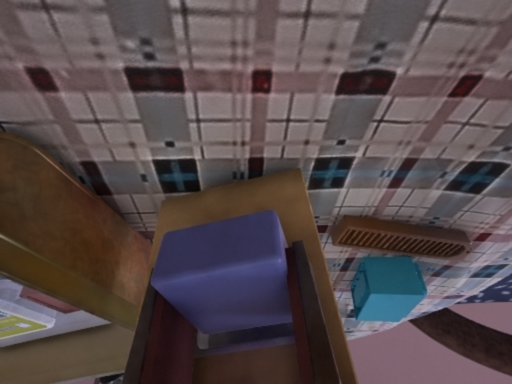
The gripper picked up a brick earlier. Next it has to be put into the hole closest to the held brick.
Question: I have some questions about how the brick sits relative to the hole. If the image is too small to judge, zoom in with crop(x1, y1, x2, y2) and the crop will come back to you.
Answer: crop(180, 180, 380, 380)
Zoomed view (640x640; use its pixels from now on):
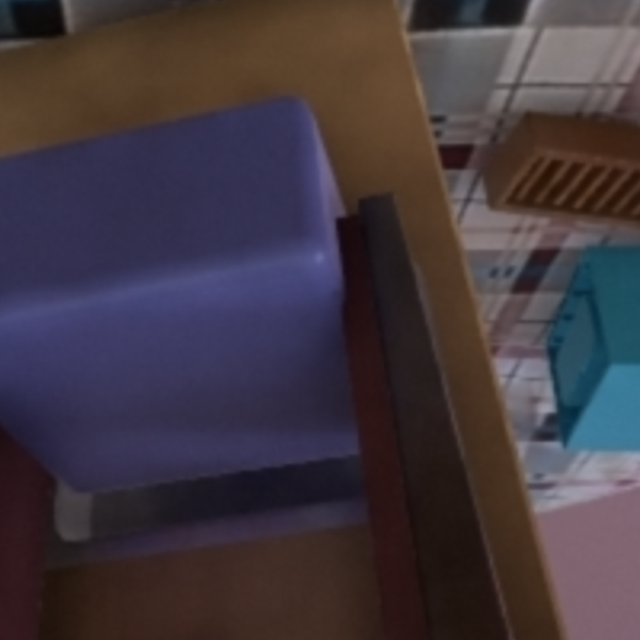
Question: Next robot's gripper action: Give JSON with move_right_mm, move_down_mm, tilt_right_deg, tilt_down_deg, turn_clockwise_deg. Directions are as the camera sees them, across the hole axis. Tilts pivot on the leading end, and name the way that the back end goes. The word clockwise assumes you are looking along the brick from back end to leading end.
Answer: {"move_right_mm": -0.5, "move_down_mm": 0.3, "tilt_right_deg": 1, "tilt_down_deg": 6, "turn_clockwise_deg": -1}
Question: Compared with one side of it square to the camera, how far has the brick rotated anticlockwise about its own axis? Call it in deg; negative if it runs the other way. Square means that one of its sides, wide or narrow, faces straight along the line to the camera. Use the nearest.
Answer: -29
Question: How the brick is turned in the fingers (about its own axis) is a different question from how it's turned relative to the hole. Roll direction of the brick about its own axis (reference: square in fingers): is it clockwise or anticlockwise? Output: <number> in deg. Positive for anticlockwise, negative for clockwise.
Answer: 0
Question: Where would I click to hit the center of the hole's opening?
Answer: [228, 404]
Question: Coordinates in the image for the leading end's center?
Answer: [227, 395]
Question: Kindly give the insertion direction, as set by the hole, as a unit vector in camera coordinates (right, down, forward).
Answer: [0.25, 0.64, 0.73]
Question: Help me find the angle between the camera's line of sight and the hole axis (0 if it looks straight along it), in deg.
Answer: 24
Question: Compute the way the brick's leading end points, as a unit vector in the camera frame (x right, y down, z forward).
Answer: [0.26, 0.71, 0.65]
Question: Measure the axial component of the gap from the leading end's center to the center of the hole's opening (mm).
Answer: 2.3
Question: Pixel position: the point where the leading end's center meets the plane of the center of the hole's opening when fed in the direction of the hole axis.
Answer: [232, 401]
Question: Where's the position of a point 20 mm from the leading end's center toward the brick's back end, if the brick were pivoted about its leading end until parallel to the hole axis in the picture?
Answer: [177, 330]
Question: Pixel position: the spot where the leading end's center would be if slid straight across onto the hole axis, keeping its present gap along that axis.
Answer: [223, 398]
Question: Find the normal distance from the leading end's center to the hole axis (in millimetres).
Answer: 0.6
